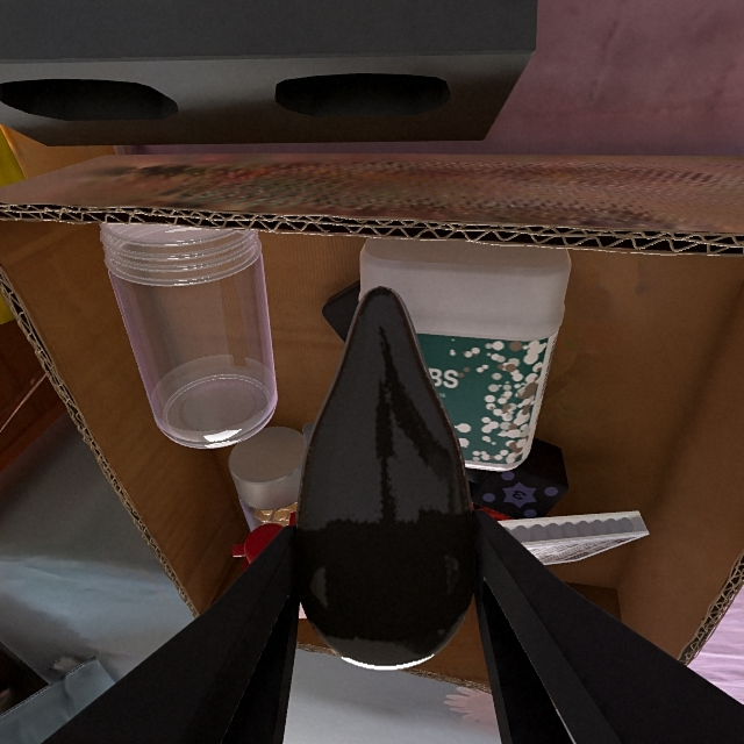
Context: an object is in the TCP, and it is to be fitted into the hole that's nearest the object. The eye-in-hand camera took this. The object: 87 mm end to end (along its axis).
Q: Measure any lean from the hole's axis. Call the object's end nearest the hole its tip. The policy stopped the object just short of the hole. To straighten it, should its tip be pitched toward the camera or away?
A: Its tip should be pitched toward the camera.
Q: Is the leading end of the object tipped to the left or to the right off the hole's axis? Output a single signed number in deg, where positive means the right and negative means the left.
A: -0.5
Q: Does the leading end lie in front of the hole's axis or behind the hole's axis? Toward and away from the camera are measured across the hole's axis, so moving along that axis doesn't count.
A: In front
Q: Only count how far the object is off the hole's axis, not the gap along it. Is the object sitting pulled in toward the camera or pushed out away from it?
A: Pulled in toward the camera, 3.0 mm.
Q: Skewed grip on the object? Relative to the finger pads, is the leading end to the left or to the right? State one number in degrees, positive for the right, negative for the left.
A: 0.8
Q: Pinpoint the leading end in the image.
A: [381, 286]
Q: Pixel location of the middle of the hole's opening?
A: [362, 96]
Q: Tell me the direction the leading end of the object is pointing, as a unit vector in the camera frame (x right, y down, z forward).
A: [-0.01, -1.00, 0.07]
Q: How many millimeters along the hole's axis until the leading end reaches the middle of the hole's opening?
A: 43.9 mm
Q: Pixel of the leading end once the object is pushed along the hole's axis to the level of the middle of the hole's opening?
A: [381, 91]
